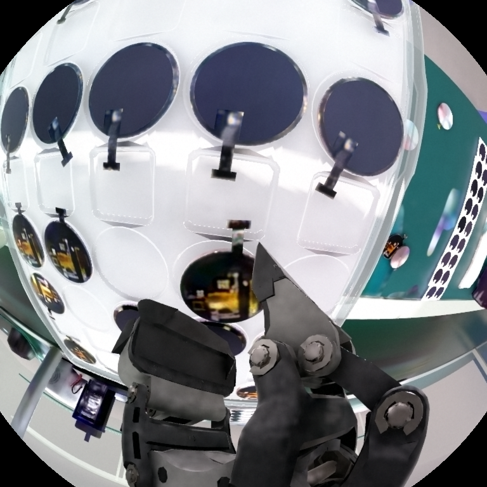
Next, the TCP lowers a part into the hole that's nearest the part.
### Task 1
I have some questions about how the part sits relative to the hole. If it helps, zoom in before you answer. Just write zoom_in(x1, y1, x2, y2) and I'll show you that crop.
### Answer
zoom_in(120, 200, 330, 410)
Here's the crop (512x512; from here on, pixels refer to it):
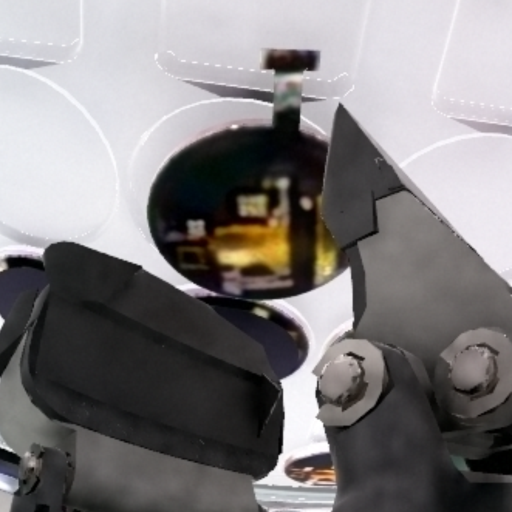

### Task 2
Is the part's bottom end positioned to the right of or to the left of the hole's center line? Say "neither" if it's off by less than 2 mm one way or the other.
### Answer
right

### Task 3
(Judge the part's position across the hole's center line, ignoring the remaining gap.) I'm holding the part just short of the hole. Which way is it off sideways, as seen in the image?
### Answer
Right.

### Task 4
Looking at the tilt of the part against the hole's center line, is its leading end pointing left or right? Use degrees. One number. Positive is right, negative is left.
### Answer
-3.9

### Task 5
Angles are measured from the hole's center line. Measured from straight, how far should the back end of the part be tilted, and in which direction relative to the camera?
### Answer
1.5°, away from the camera

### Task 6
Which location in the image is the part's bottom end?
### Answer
(260, 216)

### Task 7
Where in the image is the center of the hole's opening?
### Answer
(238, 205)

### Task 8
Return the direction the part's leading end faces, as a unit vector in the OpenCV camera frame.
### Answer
[-0.07, -0.44, 0.89]

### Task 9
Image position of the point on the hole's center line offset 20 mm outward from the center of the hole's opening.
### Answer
(227, 275)

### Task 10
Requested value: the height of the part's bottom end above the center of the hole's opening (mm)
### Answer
3

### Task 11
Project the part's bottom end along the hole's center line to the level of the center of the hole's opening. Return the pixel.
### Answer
(261, 206)

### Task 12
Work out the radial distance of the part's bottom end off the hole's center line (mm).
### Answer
5
